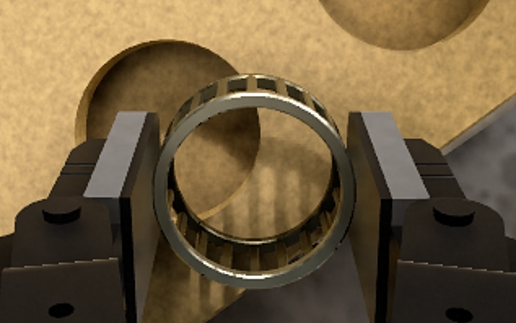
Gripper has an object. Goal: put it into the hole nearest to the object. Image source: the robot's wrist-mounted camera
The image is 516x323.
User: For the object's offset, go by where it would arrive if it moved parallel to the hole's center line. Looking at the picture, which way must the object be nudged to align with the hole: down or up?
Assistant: Up
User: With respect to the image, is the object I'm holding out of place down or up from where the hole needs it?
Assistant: down
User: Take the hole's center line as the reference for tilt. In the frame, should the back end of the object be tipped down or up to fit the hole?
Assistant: up
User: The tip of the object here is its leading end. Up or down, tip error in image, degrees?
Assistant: Up 11°
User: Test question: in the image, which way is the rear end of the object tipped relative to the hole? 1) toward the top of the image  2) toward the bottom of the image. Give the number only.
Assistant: 2
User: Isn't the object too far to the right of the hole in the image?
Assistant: Yes
